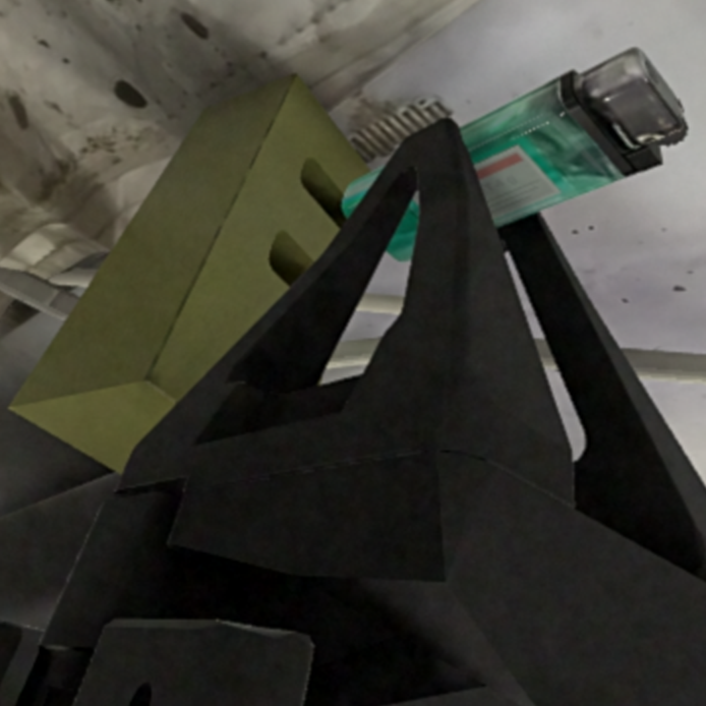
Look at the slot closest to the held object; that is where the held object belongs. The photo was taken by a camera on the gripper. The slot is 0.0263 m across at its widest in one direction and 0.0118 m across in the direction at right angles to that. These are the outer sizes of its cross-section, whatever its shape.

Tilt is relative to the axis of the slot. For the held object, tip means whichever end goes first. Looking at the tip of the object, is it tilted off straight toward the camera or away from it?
Away

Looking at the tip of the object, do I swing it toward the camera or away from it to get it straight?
Toward

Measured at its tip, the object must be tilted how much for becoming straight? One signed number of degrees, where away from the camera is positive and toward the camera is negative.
-12°

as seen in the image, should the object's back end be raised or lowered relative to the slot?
it should be lowered.

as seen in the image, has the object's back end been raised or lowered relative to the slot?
it's been raised.

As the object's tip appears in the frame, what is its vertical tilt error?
Tip tilted down

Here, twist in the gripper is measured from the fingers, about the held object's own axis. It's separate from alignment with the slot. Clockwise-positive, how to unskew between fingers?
-6°

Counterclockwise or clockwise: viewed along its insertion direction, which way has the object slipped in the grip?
It has slipped clockwise in the grip.

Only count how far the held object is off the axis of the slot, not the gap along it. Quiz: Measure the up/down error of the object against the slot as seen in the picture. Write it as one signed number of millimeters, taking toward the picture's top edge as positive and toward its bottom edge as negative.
+7 mm

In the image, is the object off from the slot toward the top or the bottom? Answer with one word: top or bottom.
top

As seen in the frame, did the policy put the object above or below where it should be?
Above
